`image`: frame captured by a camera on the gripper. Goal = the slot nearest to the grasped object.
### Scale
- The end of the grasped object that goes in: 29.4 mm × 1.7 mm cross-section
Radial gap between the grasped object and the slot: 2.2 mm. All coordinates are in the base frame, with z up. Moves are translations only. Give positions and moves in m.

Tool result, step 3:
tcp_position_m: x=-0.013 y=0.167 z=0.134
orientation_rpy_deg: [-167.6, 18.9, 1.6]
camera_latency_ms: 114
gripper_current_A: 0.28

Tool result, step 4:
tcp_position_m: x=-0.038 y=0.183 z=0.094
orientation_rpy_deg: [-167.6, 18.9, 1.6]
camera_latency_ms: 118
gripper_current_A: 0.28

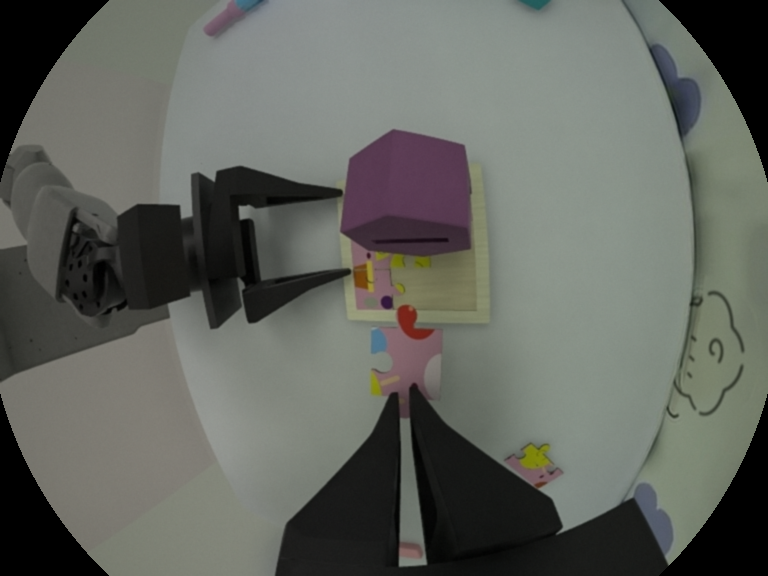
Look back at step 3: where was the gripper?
x=-0.013 y=0.167 z=0.134

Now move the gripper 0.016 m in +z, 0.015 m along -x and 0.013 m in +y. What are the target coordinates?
x=-0.053 y=0.196 z=0.110
